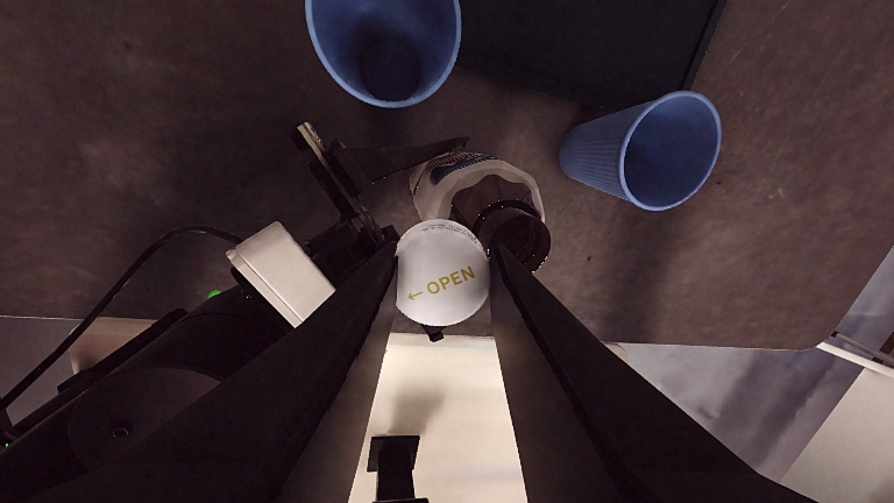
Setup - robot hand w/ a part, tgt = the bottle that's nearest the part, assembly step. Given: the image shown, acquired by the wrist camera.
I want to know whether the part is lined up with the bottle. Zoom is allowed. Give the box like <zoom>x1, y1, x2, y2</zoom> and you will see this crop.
<zoom>210, 73, 640, 503</zoom>
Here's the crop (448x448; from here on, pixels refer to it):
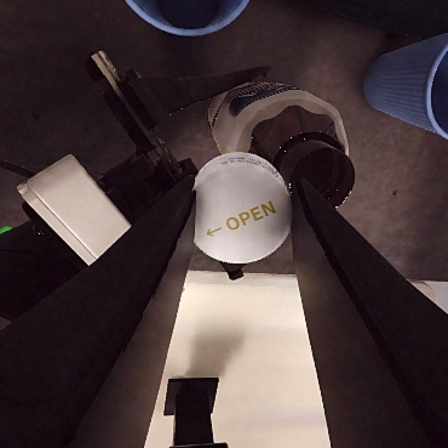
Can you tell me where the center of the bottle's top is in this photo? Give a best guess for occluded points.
(322, 181)
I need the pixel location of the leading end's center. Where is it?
(238, 197)
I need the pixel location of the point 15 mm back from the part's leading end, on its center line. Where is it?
(239, 219)
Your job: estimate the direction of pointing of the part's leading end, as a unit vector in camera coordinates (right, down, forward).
[-0.03, -0.36, 0.93]
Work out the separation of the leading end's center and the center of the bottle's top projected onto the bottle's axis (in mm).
6.0 mm
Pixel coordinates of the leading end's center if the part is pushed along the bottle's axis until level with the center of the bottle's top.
(236, 190)
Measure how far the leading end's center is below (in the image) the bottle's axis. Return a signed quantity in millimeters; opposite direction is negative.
1.4
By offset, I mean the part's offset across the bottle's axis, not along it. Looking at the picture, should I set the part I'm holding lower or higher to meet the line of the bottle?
higher
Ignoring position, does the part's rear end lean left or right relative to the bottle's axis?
Left
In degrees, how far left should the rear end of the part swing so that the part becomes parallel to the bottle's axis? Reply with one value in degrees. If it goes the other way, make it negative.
-8
